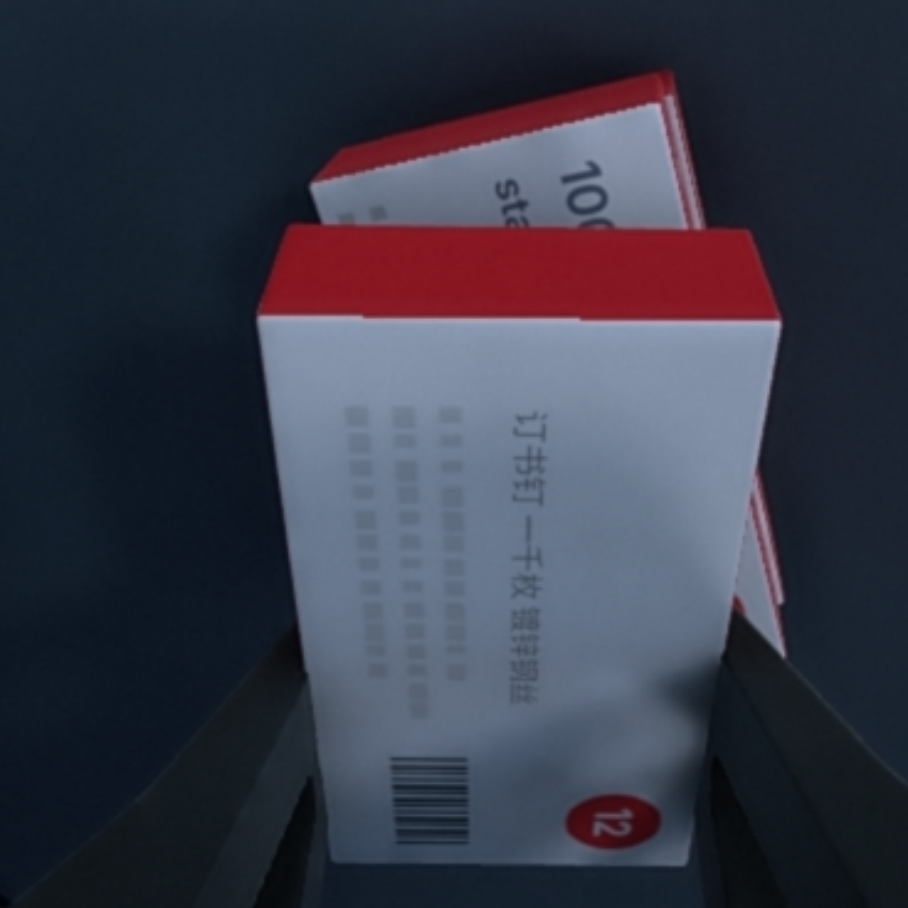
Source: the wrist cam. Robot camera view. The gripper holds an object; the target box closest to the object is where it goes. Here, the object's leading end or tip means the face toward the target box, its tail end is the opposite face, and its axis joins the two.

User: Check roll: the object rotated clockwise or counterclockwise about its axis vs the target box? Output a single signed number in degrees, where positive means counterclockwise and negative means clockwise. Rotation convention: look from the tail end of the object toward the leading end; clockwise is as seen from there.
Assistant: -17
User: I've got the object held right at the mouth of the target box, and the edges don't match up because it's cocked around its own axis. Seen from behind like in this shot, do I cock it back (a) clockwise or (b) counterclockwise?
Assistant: b
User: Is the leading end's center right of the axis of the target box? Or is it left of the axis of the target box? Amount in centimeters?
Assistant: left, 0.33 cm
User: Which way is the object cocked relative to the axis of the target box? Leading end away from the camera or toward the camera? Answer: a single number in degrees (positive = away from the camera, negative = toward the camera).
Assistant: -9
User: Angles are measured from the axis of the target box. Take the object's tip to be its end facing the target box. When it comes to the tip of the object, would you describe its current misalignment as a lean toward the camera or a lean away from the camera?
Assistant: Toward
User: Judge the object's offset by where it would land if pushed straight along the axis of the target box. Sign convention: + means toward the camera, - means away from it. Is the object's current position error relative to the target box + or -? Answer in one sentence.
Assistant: The error is -.
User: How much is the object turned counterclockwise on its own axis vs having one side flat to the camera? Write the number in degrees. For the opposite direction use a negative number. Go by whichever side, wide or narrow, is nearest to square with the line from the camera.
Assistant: -1
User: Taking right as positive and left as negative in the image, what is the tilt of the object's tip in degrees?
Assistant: -8°
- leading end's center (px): (513, 533)
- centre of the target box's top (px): (562, 439)
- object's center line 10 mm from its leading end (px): (513, 618)
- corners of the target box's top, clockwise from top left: (302, 181), (663, 95), (791, 666), (484, 705)
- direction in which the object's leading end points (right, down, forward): [0.00, -0.53, 0.85]
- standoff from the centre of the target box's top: 1.63 cm
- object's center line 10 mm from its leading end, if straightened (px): (499, 602)
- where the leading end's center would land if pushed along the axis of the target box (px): (530, 444)
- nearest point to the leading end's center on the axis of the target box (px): (549, 528)
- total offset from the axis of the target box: 0.35 cm
